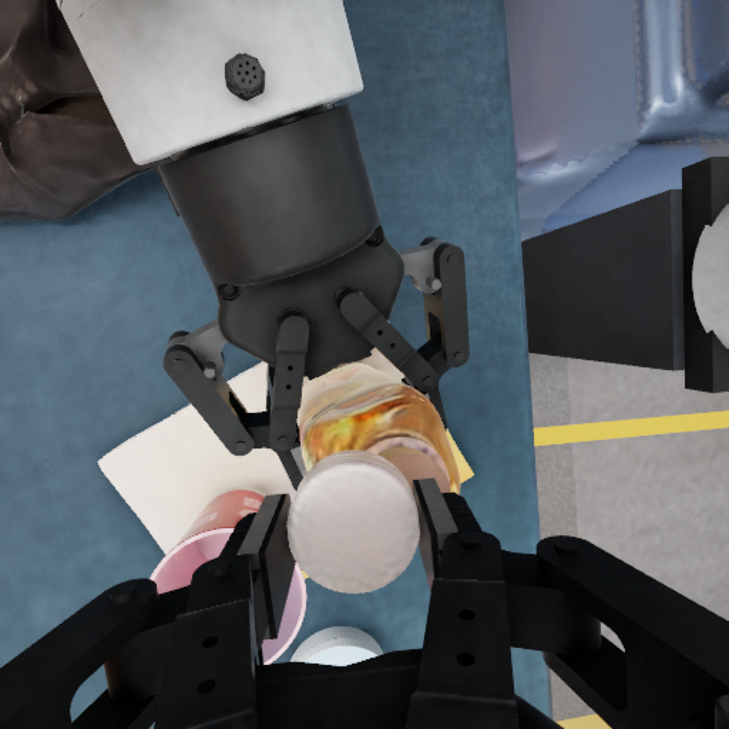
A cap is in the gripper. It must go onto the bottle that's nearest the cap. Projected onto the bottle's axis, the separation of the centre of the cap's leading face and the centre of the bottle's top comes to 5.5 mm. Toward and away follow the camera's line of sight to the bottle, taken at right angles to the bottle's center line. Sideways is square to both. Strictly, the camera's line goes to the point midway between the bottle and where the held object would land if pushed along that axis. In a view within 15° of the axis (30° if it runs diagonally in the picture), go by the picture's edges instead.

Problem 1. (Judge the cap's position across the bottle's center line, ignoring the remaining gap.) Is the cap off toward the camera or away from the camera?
toward the camera
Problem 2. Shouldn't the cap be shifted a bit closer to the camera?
No
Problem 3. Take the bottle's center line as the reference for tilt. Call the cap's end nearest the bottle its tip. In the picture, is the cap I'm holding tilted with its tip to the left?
No
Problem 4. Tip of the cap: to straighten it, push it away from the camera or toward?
Toward
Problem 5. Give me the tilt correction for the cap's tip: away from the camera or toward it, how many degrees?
Toward the camera, 5°
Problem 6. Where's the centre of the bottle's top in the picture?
(406, 500)
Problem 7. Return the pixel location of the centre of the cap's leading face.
(354, 509)
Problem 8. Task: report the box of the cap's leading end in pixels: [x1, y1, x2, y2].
[294, 449, 414, 567]
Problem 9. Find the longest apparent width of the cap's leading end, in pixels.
120
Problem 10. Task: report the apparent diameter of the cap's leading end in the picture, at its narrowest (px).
117
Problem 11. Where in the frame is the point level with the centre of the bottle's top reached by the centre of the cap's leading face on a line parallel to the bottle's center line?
(352, 502)
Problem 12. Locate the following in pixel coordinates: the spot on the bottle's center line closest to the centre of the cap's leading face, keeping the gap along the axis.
(410, 506)
